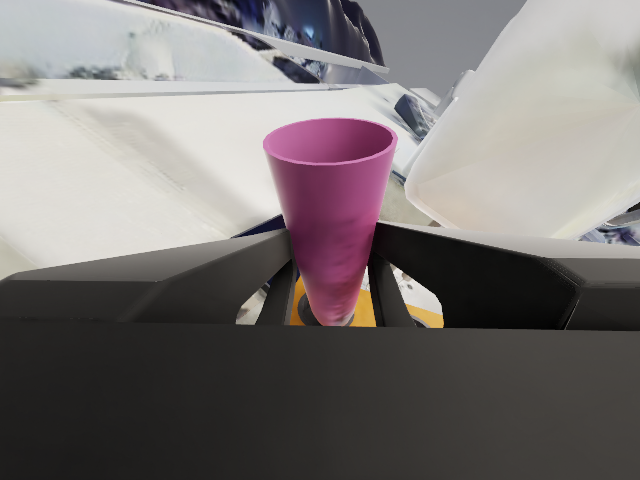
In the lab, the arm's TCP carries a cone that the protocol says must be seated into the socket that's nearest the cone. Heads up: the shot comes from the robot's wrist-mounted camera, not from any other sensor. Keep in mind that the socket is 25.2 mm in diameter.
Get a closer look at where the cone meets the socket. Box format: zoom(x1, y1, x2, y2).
zoom(210, 170, 430, 390)
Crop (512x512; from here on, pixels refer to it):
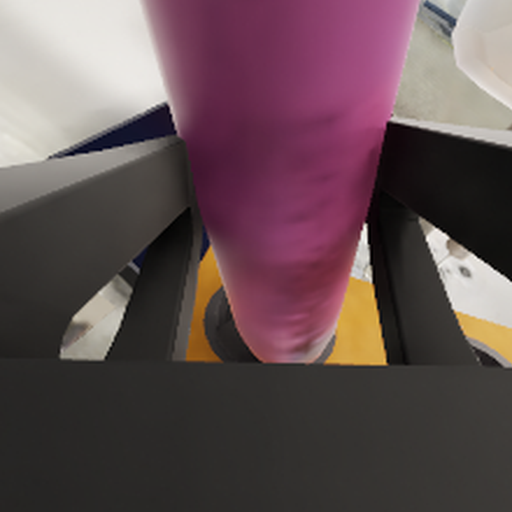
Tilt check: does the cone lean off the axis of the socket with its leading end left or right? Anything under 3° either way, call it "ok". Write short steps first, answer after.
Leading end at [286, 332]
50 mm back along its center line: [284, 149]
If it were straight, that would be at [328, 136]
The difference has a component of 40.5 px left
At about 6.33 px/mm, that's 40.5 / 6.33 = 6.4 mm
Its back end leans asin(6.4 / 50) = 7° that way, so its leading end points right
Answer: Right
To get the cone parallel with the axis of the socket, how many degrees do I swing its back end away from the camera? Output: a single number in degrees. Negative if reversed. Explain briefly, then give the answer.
Leading end at [286, 332]
50 mm back along its center line: [284, 149]
If it were straight, that would be at [328, 136]
The difference has a component of 17.7 px closer to the camera
At about 3.5 px/mm, that's 17.7 / 3.5 = 5.1 mm
Its back end leans asin(5.1 / 50) = 6° that way, so its leading end points farther from the camera
Answer: 6
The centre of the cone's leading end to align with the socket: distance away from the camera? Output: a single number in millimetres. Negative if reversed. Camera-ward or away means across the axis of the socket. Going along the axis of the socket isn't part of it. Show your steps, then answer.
Leading end at [286, 332], socket at [270, 322]
Gap along the axis ≈ 3.9 mm
Pushed straight in, it lands at [284, 344]
Its miss has a component of 17.7 px closer to the camera
Scale that way ≈ 3.73 px/mm
Offset = 17.7 / 3.73 = 4.7 mm
Answer: 4.7
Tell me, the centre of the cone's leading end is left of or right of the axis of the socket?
Right
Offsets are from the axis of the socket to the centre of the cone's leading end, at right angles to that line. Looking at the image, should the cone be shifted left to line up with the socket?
Yes
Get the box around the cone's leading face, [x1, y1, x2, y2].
[244, 297, 329, 371]
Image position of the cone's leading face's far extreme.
[292, 298]
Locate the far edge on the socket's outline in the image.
[279, 281]
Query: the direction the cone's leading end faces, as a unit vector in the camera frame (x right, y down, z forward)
[0.04, 0.76, 0.65]
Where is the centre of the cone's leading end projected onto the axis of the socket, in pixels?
[272, 311]
